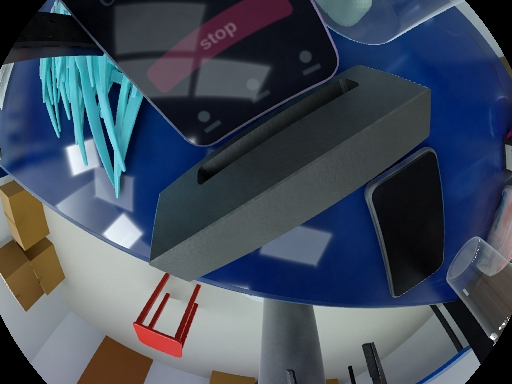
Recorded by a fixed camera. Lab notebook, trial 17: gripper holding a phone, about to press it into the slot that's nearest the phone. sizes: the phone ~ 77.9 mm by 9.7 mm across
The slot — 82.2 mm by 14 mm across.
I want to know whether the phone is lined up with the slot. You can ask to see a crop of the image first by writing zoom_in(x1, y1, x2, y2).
zoom_in(120, 0, 400, 280)
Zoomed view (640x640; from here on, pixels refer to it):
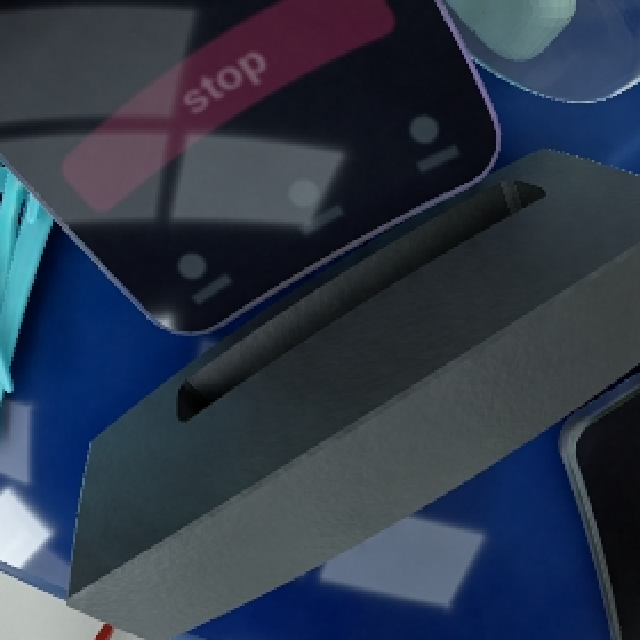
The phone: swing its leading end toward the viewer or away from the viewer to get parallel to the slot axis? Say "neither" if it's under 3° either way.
neither
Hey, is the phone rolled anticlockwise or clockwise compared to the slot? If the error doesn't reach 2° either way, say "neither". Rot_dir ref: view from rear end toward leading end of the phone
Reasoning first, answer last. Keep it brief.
Across its leading end, its midline runs from [204, 333] to [486, 174]
Matched to the slot, that would run from [203, 343] to [475, 170]
So it's rolled about 8° clockwise
=> clockwise
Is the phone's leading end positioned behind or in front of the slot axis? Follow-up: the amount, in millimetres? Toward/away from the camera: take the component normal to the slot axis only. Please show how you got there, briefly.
Leading end at [340, 248], slot at [356, 284]
Gap along the axis ≈ 3.5 mm
Pushed straight in, it lands at [348, 262]
Its miss has a component of 22.6 px away from the viewer
Scale that way ≈ 2.31 px/mm
Offset = 22.6 / 2.31 = 9.8 mm
=> behind, 9.8 mm
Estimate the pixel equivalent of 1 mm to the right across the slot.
5.5
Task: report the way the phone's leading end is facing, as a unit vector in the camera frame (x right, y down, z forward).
[0.51, 0.57, 0.64]
